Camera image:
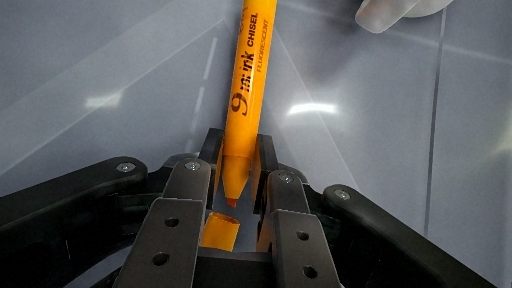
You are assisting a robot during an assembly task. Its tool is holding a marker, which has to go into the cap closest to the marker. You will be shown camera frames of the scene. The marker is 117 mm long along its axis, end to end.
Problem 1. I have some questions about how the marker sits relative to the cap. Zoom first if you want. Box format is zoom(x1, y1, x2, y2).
zoom(190, 150, 290, 250)
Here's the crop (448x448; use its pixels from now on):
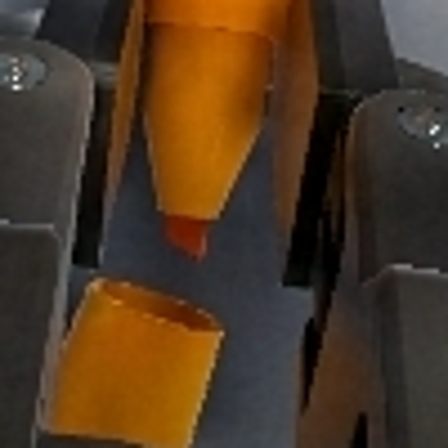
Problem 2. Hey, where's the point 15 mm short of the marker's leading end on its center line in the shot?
(205, 126)
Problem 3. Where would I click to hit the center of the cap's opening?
(157, 304)
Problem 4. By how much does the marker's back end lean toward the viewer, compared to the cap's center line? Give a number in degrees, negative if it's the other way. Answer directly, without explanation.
+2
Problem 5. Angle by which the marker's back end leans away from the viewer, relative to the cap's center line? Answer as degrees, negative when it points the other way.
-2
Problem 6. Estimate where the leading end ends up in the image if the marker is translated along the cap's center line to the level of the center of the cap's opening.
(169, 307)
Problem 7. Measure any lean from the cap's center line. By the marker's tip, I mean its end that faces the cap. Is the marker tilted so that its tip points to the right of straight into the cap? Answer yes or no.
yes
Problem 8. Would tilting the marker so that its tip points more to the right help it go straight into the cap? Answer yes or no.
no
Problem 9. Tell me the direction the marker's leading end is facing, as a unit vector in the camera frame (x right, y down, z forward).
[-0.13, 0.99, -0.10]
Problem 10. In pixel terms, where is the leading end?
(187, 258)
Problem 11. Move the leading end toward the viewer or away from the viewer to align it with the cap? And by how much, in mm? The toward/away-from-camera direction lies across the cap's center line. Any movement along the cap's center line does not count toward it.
Can't tell exactly from this view: somewhere between 8 mm toward and 3 mm away. I'd look again from closer, or from another side.
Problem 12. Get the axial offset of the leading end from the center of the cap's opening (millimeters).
6 mm
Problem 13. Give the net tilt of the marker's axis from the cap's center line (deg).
12°
